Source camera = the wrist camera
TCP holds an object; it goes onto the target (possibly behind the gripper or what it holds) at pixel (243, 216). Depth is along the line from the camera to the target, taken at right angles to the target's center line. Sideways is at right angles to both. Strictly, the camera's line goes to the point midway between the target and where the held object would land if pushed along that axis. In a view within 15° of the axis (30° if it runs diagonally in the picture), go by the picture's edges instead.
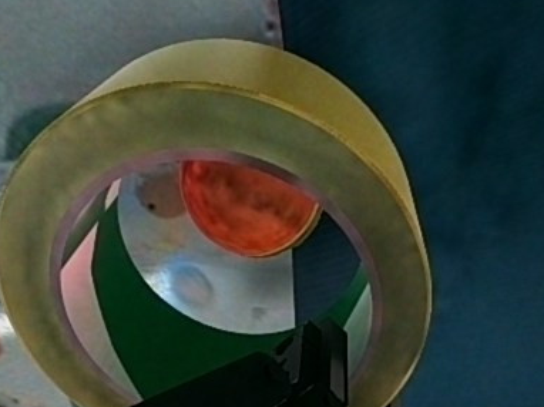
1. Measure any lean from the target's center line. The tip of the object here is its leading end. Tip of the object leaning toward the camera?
No
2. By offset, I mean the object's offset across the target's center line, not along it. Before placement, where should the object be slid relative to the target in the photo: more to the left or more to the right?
It should be slid more to the left.
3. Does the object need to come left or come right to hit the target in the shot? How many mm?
Left, 1.6 mm
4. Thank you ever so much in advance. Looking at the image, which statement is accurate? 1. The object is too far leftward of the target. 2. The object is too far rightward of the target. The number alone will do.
2
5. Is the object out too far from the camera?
Yes
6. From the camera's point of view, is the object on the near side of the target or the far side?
The far side.
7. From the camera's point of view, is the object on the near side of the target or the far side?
The far side.
